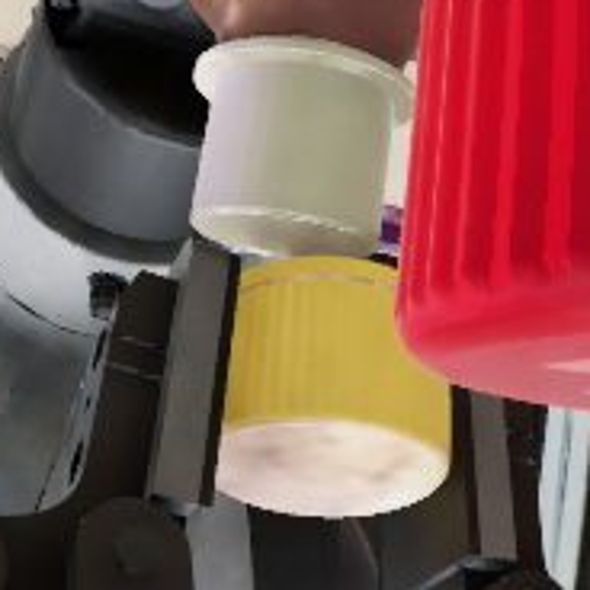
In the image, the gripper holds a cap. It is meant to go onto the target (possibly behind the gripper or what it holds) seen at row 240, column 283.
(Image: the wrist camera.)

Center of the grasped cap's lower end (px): (328, 323)
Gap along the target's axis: 10.0 mm
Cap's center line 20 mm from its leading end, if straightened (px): (307, 470)
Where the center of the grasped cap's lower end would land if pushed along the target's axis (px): (338, 252)

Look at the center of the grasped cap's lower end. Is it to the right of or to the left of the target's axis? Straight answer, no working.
Right

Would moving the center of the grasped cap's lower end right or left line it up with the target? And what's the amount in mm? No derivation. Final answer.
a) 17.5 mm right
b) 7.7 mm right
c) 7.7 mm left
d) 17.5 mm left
c

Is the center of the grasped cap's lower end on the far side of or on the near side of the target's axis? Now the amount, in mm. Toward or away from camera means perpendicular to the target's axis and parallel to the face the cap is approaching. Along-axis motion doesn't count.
Far side, 2.3 mm

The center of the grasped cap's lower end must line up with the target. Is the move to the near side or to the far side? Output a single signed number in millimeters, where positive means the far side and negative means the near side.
-2.3

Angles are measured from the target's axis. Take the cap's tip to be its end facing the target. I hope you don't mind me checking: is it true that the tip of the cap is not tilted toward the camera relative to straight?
Yes

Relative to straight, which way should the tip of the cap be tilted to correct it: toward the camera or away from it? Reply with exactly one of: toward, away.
toward

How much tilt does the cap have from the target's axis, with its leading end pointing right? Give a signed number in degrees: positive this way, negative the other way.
-3

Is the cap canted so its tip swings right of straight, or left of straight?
Left
